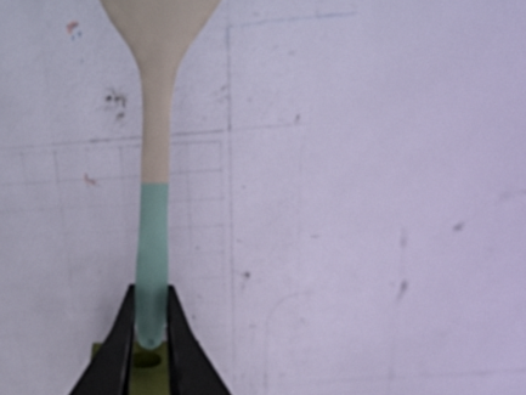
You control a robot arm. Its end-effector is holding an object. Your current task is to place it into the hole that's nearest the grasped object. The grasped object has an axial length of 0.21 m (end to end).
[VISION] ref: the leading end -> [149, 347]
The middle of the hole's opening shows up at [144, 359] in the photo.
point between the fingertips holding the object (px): [151, 289]
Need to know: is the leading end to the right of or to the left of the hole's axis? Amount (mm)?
right, 3.3 mm
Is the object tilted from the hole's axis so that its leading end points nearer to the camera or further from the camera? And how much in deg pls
further, 1°
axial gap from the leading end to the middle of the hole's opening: 6.8 mm
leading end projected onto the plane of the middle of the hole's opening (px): [149, 354]
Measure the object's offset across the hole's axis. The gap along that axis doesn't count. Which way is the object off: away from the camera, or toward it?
away
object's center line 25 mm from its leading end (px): [150, 321]
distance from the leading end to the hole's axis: 5.6 mm
